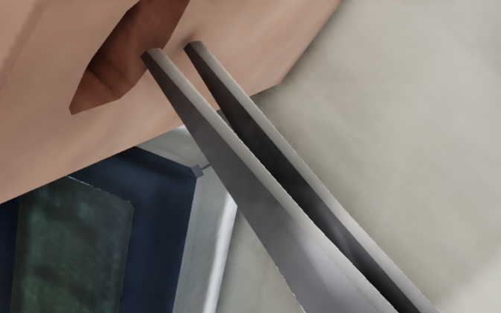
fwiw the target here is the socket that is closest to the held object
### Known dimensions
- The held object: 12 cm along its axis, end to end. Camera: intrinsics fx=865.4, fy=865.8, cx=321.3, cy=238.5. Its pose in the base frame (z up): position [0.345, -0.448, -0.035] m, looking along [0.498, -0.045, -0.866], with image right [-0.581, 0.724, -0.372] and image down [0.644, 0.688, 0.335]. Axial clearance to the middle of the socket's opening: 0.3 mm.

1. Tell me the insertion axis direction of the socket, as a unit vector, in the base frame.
[0.00, -1.00, 0.00]
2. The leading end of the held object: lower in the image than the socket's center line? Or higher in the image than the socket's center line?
Higher
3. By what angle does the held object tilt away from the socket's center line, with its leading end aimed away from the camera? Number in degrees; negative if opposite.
-1
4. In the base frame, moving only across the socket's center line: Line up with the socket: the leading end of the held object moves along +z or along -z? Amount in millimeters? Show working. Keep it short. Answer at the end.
Move down in the image ≈ 2.3 mm, along [0.88, 0.00, 0.48]
Move farther from the camera ≈ -5.1 mm, along [0.48, 0.00, -0.88]
z: 2.3 × 0.48 + -5.1 × -0.88 = 5.6 mm
So: 5.6 mm +z
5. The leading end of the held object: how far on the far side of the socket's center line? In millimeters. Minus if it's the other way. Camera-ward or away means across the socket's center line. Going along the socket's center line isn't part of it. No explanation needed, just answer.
5.1
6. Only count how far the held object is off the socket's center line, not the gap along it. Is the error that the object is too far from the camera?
Yes
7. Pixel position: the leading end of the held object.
[171, 48]
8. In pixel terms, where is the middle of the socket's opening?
[131, 51]
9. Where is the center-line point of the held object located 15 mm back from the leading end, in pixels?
[285, 201]
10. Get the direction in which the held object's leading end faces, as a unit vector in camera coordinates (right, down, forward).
[-0.59, -0.80, 0.02]
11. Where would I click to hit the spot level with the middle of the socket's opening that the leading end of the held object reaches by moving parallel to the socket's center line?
[168, 45]
